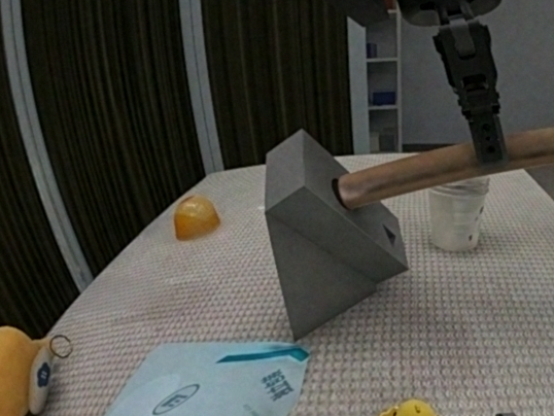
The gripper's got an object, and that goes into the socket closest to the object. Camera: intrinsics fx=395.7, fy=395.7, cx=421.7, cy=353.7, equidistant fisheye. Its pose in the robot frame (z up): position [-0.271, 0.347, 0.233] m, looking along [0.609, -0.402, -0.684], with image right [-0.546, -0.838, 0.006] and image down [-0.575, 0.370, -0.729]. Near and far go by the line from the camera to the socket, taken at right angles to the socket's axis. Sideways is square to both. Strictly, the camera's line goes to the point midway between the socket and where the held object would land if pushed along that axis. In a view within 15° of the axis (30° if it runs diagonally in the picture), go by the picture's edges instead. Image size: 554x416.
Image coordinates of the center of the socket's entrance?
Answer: (342, 194)
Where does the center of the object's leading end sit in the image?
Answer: (345, 192)
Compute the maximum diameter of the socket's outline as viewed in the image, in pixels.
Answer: 37
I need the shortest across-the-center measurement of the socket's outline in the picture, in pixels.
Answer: 14
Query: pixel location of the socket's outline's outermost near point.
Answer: (336, 198)
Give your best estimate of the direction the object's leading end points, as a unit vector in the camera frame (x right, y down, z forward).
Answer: [-0.95, 0.14, 0.26]
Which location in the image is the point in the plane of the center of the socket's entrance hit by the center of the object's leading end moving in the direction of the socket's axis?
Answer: (342, 194)
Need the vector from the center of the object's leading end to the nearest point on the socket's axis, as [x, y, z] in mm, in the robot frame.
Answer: [0.2, -0.3, -0.2]
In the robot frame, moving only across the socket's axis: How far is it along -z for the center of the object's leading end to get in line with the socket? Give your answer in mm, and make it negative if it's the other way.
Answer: 0.2
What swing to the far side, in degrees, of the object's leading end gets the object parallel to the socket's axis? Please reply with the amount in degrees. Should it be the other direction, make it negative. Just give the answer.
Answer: 0
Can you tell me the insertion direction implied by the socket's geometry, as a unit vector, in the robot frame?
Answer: [0.52, 0.71, -0.48]
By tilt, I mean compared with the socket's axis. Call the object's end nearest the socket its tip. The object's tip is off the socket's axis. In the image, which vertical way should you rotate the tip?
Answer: Down
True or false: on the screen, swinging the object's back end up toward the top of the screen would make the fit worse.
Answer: False
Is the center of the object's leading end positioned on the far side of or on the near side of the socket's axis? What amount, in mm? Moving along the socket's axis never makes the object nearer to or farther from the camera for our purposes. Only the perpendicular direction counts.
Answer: Hard to tell from this view: somewhere between 8.0 mm to the near side and 2.0 mm to the far side. I'd look again from closer, or from another side.
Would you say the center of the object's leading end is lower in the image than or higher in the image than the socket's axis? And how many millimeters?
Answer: 0.2 mm higher
